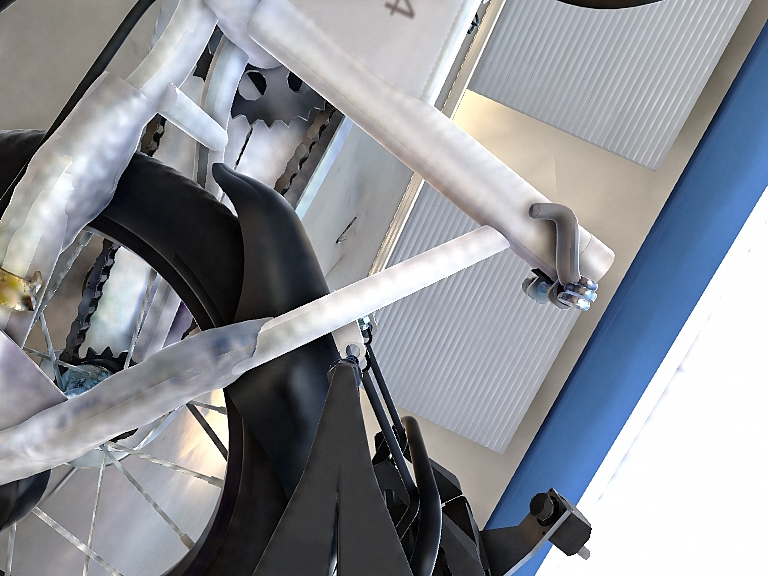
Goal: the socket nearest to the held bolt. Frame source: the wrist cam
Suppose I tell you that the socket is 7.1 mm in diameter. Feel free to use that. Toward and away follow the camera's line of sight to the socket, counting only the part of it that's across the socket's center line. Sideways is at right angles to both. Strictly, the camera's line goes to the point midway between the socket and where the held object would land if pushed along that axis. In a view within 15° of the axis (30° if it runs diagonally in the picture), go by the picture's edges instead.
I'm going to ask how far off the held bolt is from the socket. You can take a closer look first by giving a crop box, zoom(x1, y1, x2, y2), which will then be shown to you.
zoom(300, 300, 400, 400)
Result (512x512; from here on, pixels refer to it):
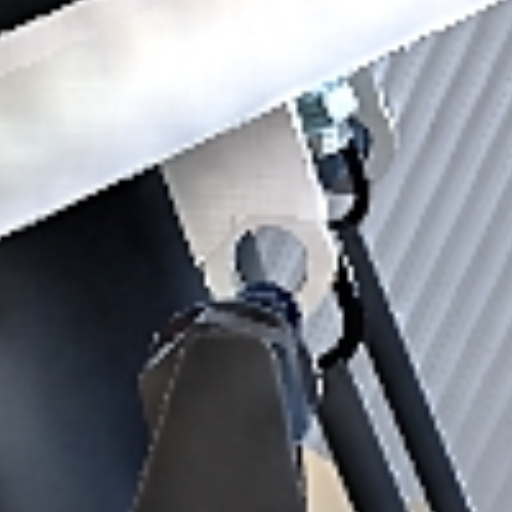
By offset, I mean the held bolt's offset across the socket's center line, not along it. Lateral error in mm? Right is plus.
1.7 mm
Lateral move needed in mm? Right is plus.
-1.7 mm
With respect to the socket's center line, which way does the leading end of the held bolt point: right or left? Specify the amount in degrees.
Hard to tell from this view: probably between 14° left and 17° right. I'd look again from closer, or from another side.
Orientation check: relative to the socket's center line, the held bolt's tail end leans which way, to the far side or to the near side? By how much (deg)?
Unclear from this view: somewhere between 20° to the near side and 11° to the far side. I'd look again from closer, or from another side.
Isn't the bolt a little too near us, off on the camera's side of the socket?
Yes
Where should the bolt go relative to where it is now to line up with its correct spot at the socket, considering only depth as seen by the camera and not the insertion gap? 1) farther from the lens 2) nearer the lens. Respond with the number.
1
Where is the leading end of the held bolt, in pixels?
(264, 319)
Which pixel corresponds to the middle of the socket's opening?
(268, 264)
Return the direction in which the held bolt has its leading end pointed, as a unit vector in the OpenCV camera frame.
[0.04, -0.05, 1.00]
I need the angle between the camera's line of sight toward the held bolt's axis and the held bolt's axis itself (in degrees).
16°
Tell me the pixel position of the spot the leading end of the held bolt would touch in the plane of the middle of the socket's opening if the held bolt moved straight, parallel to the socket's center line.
(303, 236)
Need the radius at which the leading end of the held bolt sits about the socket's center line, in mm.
4.2 mm
